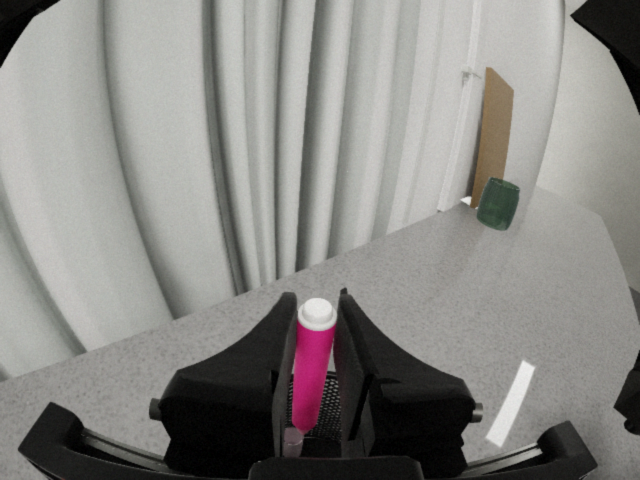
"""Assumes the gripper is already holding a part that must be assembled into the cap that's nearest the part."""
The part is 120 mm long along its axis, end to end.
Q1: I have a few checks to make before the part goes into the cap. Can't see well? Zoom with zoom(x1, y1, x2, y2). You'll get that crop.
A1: zoom(240, 380, 340, 480)
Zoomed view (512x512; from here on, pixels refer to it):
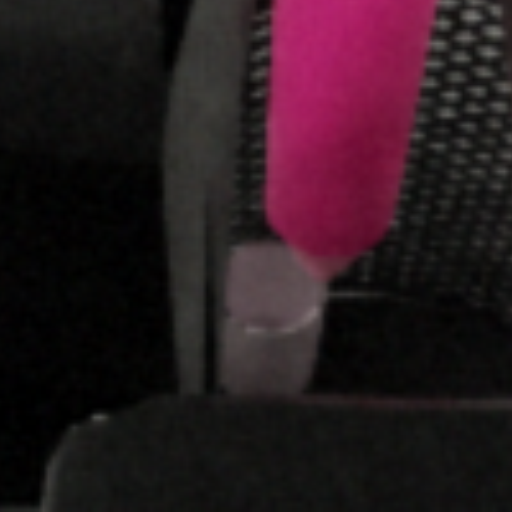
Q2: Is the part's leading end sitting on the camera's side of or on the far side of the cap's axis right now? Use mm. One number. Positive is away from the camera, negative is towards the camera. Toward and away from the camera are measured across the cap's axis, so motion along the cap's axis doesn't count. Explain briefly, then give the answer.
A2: Bottom at [321, 271], cap at [269, 286]
Gap along the axis ≈ 17.6 mm
Pushed straight in, it lands at [314, 317]
Its miss has a component of 25.0 px towards the camera
Scale that way ≈ 6.07 px/mm
Offset = 25.0 / 6.07 = 4.1 mm
Answer: -4.1
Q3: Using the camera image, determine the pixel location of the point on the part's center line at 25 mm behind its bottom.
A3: [331, 194]
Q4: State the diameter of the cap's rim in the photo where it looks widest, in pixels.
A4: 101
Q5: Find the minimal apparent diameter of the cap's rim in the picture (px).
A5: 86
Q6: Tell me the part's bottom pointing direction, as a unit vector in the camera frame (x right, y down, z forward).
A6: [-0.09, 0.87, 0.48]
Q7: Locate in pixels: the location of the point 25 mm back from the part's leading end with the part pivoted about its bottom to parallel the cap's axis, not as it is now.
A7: [333, 193]
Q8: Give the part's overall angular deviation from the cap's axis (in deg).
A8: 1
